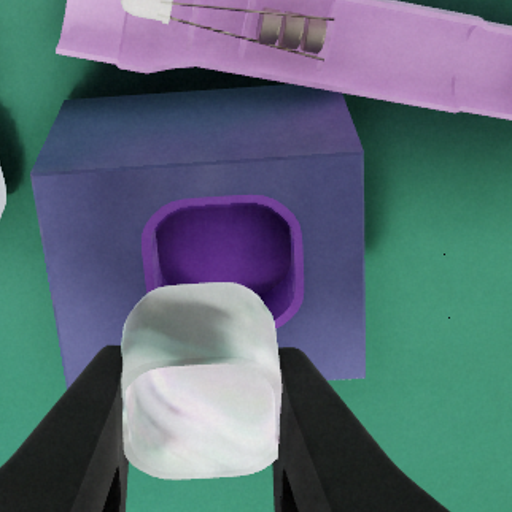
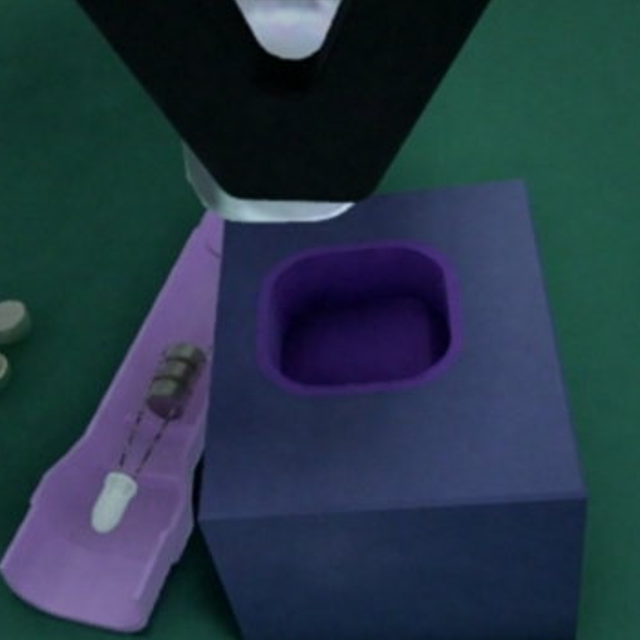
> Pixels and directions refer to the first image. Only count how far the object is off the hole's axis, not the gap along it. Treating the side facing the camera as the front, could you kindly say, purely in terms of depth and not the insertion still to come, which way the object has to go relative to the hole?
Toward the back
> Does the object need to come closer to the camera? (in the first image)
No.
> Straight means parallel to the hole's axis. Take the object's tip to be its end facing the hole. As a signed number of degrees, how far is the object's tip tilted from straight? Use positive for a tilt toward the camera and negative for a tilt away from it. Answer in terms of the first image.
+7°
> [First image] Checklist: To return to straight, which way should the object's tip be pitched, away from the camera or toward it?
The tip should be pitched 7° away from the camera.
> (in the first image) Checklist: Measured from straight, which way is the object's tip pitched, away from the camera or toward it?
The tip is pitched 7° toward the camera.
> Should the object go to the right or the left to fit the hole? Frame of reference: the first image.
It should go to the right.
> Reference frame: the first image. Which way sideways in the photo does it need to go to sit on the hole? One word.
right
